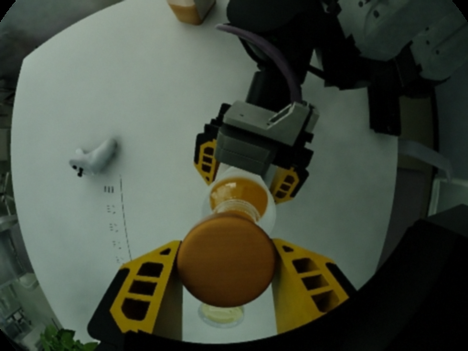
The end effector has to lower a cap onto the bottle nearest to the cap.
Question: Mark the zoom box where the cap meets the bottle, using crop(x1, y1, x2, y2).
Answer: crop(160, 180, 300, 320)
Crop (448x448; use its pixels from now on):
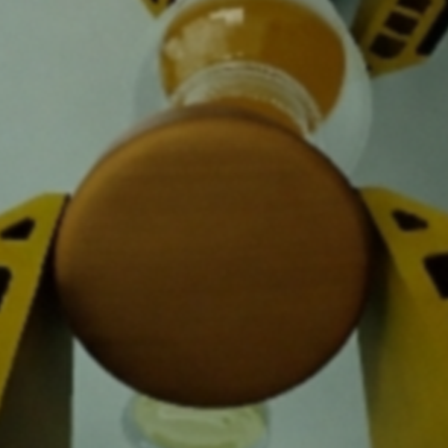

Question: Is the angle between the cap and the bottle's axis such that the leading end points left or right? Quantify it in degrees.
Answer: 7° left

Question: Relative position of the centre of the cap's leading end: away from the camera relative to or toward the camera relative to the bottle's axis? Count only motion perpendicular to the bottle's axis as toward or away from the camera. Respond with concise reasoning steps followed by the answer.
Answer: Leading end at (208, 229), bottle at (236, 168)
Gap along the axis ≈ 10.6 mm
Pushed straight on, it lands at (213, 204)
Its miss has a component of 40.4 px away from the camera
Scale that way ≈ 4.39 px/mm
Offset = 40.4 / 4.39 = 9.2 mm
Answer: away

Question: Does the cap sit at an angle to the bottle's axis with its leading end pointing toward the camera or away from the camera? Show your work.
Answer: Leading end at (208, 229)
20 mm back along its center line: (215, 264)
If it were straight, that would be at (195, 288)
The difference has a component of 24.2 px toward the camera
At about 5.02 px/mm, that's 24.2 / 5.02 = 4.8 mm
Its tail end leans asin(4.8 / 20) = 14° that way, so its leading end points away from the camera
Answer: away

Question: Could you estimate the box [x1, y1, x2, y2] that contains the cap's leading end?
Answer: [78, 102, 334, 343]

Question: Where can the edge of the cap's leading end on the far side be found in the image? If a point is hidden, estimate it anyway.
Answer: (190, 342)

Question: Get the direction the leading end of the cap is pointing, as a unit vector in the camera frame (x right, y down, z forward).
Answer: [-0.10, 0.10, 0.99]

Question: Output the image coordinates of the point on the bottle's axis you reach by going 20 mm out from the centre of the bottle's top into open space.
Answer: (229, 214)

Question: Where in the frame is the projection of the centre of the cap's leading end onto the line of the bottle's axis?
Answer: (233, 190)
